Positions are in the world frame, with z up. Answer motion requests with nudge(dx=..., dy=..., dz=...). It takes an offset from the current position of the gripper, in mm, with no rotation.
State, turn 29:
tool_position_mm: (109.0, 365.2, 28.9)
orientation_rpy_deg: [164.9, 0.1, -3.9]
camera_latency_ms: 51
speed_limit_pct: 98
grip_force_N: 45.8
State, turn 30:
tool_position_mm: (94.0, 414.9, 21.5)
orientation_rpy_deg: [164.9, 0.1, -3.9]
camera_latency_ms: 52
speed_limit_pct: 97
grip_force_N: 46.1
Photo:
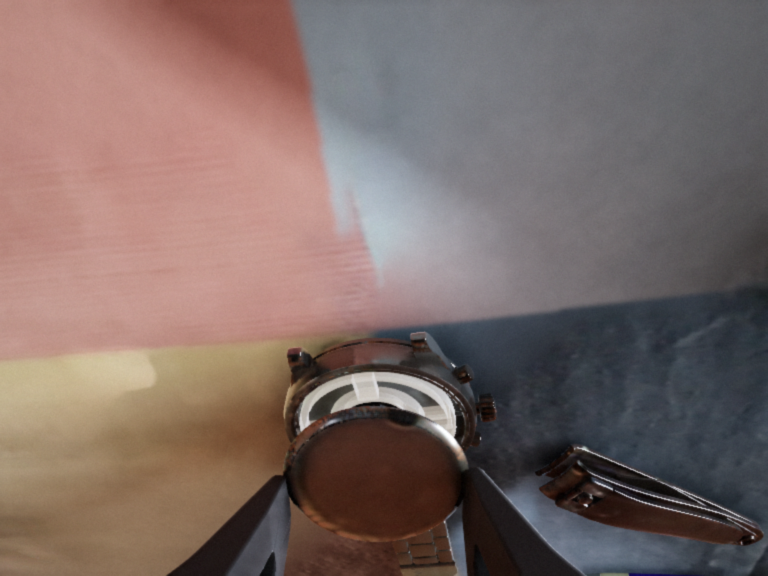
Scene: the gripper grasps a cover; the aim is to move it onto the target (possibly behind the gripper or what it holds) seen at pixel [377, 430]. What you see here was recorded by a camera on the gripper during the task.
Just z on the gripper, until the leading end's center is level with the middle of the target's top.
nudge(dx=0.0, dy=0.0, dz=-10.6)

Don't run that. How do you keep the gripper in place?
nudge(dx=0.0, dy=0.0, dz=0.0)

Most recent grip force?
46.1 N

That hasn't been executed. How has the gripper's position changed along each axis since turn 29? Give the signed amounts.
(-15.0, 49.7, -7.4)
